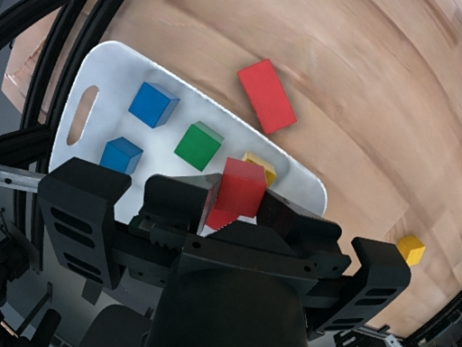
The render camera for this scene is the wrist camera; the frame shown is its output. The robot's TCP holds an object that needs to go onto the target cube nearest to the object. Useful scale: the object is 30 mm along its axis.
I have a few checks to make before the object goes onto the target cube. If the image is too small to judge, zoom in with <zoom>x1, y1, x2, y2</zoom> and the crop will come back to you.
<zoom>180, 90, 300, 210</zoom>
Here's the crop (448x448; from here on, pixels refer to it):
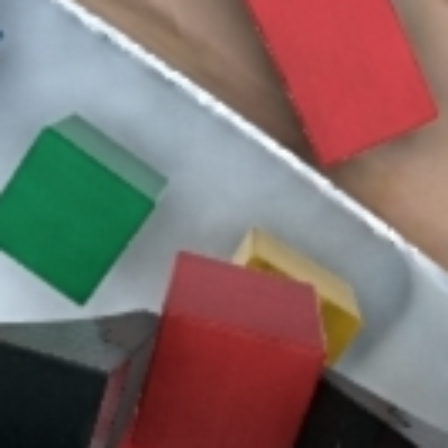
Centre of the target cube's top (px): [273, 342]
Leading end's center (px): [228, 328]
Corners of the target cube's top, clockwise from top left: [252, 253], [365, 323], [292, 425], [182, 361]
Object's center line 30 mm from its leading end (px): [225, 403]
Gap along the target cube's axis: 9 mm
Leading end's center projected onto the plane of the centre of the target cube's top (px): [230, 314]
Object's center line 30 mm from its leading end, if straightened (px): [223, 386]
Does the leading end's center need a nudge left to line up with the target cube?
No
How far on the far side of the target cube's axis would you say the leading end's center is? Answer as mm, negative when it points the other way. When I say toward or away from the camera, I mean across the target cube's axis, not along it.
-7
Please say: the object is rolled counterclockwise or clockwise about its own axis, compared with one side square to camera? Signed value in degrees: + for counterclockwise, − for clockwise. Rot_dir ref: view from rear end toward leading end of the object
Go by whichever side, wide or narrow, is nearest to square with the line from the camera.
-12.6
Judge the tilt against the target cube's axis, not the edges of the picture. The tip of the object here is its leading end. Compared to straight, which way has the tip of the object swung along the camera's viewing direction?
Toward the camera
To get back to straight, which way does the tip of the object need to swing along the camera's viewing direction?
Away from the camera
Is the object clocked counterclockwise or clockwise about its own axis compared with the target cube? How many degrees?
Counterclockwise, 16.5°
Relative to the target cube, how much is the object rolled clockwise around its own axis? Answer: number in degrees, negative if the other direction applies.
-16.5
